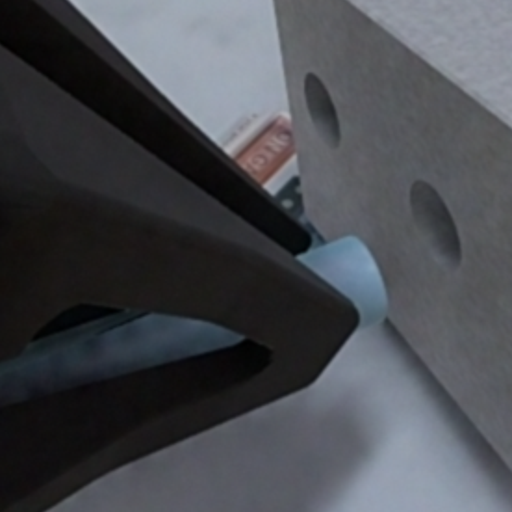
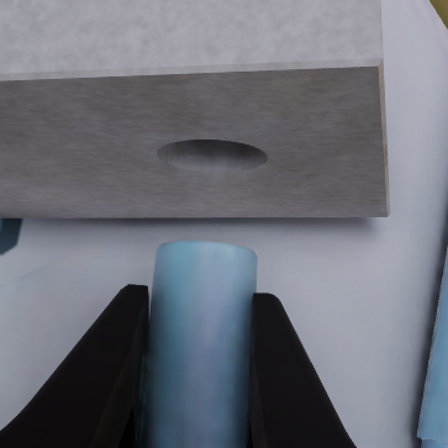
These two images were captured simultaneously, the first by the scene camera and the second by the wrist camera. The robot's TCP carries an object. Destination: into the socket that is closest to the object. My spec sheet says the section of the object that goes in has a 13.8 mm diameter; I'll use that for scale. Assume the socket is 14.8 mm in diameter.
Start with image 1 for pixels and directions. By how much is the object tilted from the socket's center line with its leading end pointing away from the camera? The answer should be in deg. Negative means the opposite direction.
-0.9

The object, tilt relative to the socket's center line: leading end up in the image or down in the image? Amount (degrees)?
Down, 0.6°

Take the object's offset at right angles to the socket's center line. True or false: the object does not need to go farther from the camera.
True

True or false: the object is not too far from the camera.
False
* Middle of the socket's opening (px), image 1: (434, 225)
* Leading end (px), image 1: (367, 277)
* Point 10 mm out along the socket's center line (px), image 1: (377, 250)
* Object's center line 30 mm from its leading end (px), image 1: (180, 355)
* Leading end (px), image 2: (206, 250)
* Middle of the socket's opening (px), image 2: (212, 156)
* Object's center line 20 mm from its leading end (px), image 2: (197, 410)
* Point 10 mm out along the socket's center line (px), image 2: (209, 231)
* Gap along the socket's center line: 11 mm
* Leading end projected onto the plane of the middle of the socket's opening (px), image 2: (209, 169)
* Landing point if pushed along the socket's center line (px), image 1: (431, 250)
